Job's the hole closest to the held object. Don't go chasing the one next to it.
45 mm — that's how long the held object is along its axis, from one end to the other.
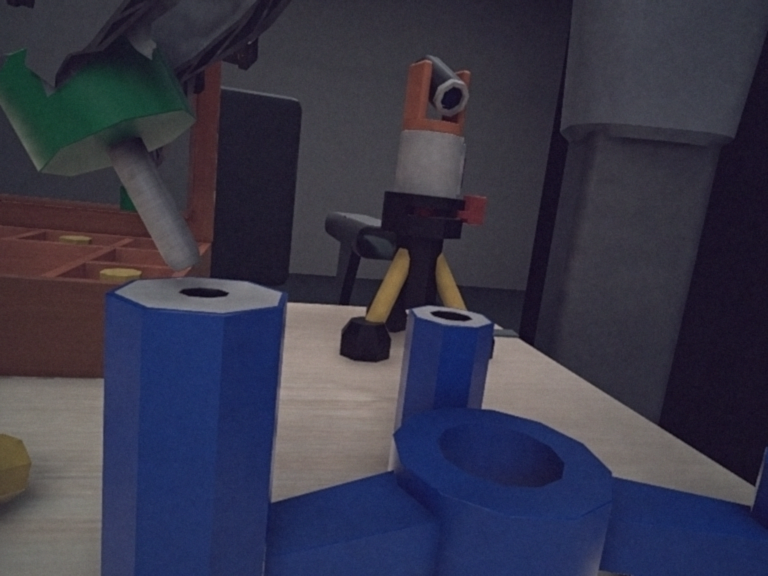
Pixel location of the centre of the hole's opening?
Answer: x=204, y=292

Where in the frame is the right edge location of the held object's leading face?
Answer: x=203, y=261

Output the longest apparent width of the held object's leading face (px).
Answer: 32 px

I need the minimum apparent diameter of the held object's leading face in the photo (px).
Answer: 0 px

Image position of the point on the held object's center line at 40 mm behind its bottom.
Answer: x=93, y=88

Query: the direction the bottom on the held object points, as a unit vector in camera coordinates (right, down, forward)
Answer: [0.41, 0.89, 0.19]

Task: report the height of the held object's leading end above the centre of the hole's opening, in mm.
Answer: 6 mm

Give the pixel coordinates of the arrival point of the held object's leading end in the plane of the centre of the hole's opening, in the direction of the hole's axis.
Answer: x=187, y=293

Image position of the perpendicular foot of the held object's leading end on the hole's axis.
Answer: x=205, y=267

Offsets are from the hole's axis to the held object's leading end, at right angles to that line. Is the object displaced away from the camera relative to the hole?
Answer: No

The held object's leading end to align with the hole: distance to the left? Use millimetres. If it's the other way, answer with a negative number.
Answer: -3

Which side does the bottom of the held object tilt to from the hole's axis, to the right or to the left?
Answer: Right

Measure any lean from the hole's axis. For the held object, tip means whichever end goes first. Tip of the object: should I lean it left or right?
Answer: Left.
